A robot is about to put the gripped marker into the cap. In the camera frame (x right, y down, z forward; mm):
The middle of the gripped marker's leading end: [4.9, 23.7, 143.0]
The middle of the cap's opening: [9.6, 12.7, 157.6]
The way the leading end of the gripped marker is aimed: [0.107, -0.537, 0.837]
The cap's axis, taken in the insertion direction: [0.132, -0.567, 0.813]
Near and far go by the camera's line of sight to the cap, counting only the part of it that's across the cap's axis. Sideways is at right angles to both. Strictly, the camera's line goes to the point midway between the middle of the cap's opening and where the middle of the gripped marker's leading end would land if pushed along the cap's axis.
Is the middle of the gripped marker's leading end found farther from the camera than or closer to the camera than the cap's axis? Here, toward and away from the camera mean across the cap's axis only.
Farther
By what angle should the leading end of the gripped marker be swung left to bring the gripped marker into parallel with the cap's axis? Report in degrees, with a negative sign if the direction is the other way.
-1.3
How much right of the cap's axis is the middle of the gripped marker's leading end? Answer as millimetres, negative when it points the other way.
-2.2
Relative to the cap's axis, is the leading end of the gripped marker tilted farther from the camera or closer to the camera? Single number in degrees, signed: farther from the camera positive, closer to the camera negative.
2.3
